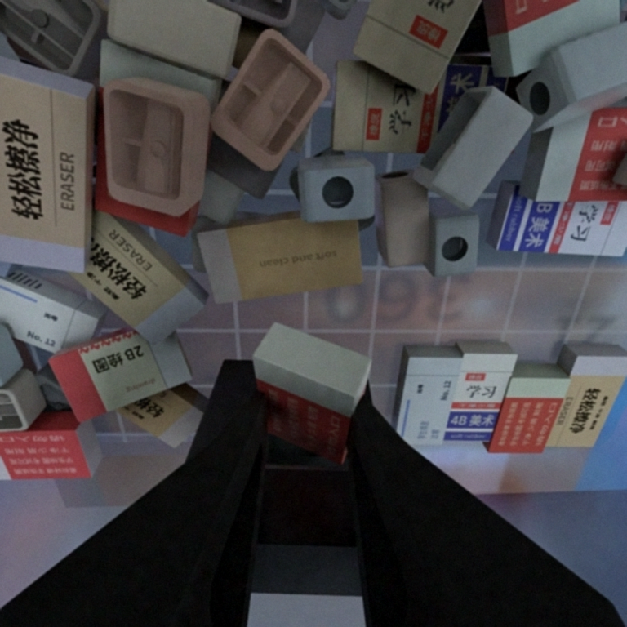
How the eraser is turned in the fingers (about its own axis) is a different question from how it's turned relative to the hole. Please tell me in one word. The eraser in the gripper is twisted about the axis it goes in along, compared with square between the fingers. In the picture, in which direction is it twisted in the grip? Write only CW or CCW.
CW

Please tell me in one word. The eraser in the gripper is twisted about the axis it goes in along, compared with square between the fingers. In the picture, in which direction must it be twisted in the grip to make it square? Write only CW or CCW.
CCW

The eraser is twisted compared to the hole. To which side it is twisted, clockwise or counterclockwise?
Clockwise

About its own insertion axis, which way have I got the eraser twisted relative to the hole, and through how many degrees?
Clockwise, through 22.9 degrees.

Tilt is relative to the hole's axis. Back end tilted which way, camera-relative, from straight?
Toward the camera.
